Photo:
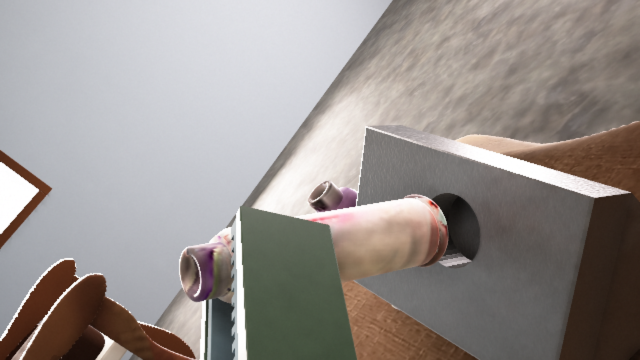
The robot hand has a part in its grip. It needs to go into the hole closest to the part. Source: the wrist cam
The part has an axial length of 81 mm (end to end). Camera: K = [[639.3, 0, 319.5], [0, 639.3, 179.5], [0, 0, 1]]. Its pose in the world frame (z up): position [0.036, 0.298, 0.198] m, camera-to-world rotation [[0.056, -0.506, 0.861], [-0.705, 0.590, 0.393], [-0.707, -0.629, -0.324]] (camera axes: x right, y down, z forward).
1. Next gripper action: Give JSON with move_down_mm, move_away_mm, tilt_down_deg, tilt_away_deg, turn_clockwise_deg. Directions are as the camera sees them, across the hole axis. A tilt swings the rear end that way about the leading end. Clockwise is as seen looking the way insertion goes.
{"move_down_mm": 1.6, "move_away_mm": 0.9, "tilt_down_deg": -1, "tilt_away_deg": 1, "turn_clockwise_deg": 0}
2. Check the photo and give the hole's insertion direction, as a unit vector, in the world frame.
[0.58, -0.38, -0.72]
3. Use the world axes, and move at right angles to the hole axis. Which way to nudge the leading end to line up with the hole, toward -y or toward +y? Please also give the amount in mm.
+y, 1.4 mm
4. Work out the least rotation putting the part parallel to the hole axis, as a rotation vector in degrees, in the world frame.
[0, 1, -1]
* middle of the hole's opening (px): (449, 230)
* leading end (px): (421, 230)
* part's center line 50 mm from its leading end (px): (292, 251)
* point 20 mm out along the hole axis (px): (405, 237)
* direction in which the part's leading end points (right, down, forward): [0.80, -0.07, 0.60]
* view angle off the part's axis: 45°
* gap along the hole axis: 13.8 mm
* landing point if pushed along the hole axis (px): (450, 225)
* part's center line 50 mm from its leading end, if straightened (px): (289, 250)
